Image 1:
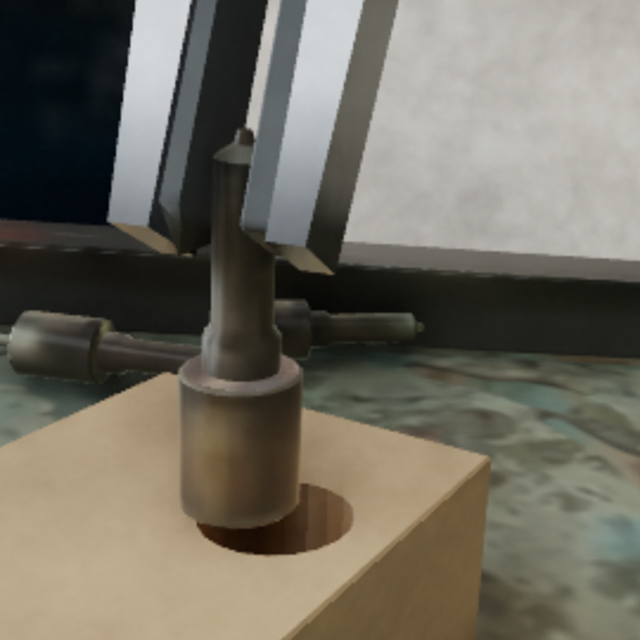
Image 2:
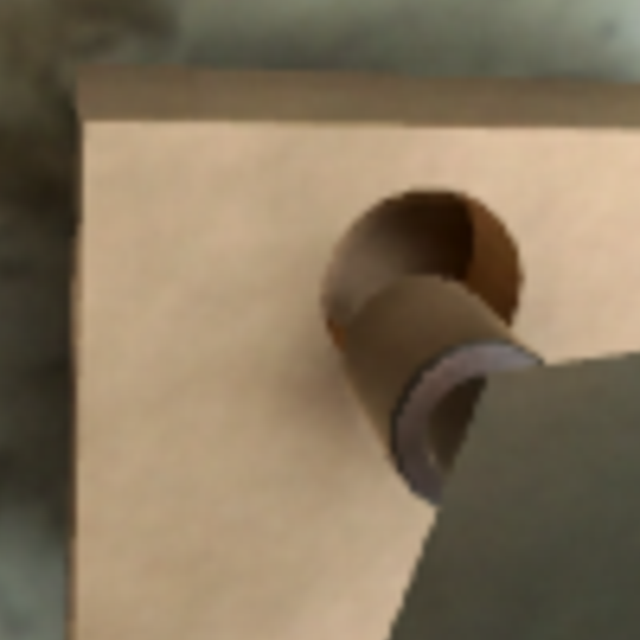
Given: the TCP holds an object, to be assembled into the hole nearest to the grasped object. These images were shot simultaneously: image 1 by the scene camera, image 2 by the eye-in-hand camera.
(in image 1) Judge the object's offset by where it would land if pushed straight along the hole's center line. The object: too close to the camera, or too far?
Too far
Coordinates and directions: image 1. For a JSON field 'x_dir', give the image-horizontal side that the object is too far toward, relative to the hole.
left
